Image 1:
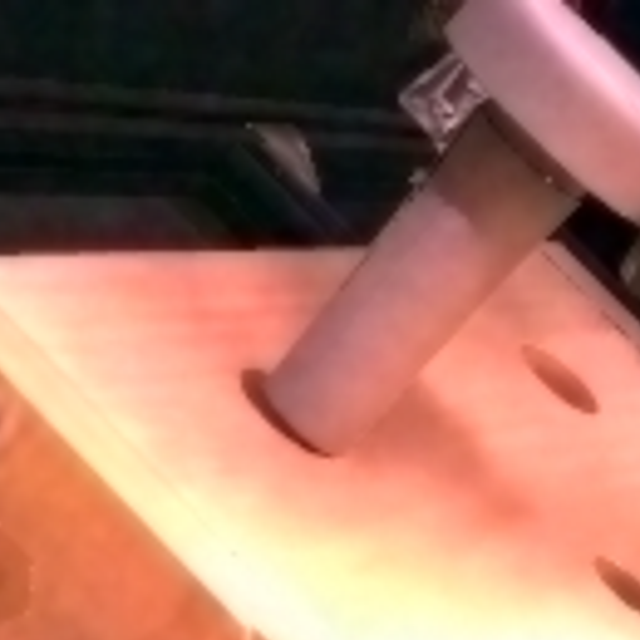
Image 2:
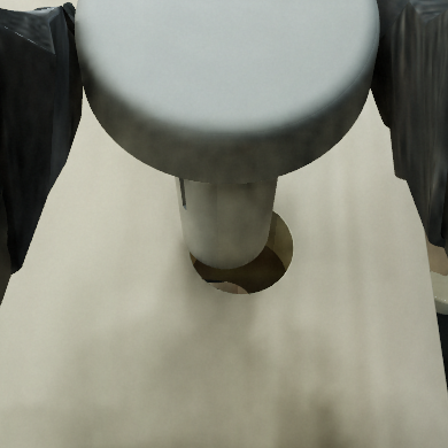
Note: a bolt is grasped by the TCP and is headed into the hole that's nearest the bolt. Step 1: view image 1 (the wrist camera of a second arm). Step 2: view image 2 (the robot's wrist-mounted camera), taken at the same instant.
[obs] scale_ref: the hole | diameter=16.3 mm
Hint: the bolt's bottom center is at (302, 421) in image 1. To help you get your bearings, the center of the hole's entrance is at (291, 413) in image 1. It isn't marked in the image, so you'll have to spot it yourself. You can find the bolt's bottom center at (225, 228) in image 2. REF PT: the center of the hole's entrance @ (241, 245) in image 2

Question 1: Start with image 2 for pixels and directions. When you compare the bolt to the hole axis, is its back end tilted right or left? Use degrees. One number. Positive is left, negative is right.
+1
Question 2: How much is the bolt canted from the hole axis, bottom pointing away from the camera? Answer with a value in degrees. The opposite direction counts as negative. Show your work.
If it were straight, the bolt would be seen about 31° from end-on
It's seen about 25° from end-on
Its back end leans 31 - 25 = 6° toward the camera, so its bottom points away from the camera
Final answer: +6
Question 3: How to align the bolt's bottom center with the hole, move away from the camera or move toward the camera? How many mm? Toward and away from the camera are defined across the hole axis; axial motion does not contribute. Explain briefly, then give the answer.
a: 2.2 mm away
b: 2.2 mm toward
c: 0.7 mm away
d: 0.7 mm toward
Image 2: bottom at (225, 228), hole at (241, 245)
Image 1: bottom at (302, 421), hole at (291, 413)
Let g be the gap along the axis, d the offset away from image 2's camera, and s the offset to the right in image 2
s ≈ -2.6 mm
In image 2 it looks 2.4 mm out along the axis: 0.5 g + 0.87 d + 0.02 s = 2.4
In image 1 it looks 0.1 mm out along the axis: 0.94 g - 0.31 d + 0.11 s = 0.1
Solving: g = 1.1 mm, d = 2.2 mm
Final answer: b
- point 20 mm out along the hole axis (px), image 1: (386, 288)
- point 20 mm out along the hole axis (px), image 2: (246, 172)
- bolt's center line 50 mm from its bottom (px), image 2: (228, 34)
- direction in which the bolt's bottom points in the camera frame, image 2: [-0.04, 0.62, 0.78]
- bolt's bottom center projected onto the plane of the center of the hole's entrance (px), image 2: (225, 232)
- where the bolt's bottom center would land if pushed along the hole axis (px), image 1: (297, 428)
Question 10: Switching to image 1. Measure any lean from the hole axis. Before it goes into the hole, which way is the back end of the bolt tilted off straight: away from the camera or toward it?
The back end is tilted 5° away from the camera.
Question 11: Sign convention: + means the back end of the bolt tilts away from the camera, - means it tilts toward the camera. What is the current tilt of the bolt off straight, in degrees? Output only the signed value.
+5
